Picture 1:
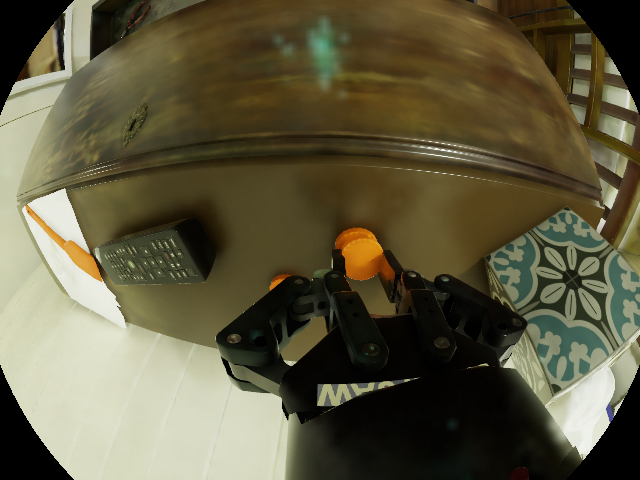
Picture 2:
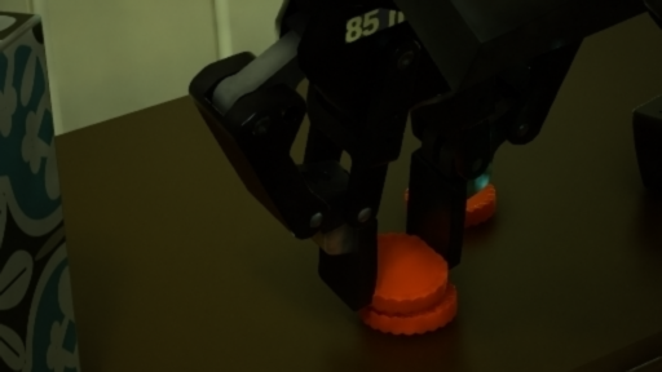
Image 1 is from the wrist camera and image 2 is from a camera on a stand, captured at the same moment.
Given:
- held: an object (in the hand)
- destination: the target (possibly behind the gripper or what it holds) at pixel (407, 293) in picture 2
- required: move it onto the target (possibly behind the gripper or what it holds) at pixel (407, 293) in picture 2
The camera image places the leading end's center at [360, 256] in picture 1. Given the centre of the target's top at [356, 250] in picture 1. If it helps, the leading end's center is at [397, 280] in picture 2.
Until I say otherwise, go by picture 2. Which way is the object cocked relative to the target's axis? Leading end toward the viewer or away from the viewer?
Away
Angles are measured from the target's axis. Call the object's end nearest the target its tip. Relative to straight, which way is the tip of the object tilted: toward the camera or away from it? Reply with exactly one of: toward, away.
away
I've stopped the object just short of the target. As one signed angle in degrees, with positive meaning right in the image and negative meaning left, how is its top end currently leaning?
6°
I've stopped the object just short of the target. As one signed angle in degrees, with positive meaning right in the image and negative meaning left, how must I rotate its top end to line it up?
-6°
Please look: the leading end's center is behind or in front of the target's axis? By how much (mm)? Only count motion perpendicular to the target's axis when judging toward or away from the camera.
In front, 1 mm
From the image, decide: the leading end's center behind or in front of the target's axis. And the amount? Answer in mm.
In front, 1 mm
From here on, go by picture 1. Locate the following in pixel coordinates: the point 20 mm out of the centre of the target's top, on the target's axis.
[357, 268]
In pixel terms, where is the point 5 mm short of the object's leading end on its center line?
[361, 259]
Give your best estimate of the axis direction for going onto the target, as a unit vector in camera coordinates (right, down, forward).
[0.09, -0.56, 0.82]
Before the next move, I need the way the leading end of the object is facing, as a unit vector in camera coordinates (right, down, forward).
[0.02, -0.33, 0.94]
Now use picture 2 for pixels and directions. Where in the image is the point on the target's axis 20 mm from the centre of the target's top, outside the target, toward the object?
[405, 238]
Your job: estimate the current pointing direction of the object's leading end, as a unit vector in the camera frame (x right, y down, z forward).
[-0.05, 0.76, 0.65]
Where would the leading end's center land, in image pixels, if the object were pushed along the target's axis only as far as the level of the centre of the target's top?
[397, 294]
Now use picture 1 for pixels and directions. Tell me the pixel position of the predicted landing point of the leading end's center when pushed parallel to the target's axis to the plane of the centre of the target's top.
[360, 252]
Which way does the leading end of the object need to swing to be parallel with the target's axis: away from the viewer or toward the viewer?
Toward
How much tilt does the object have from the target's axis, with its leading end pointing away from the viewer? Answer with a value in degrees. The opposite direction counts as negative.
14
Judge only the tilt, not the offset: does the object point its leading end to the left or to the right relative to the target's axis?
Left
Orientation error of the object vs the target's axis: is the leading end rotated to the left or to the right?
Left
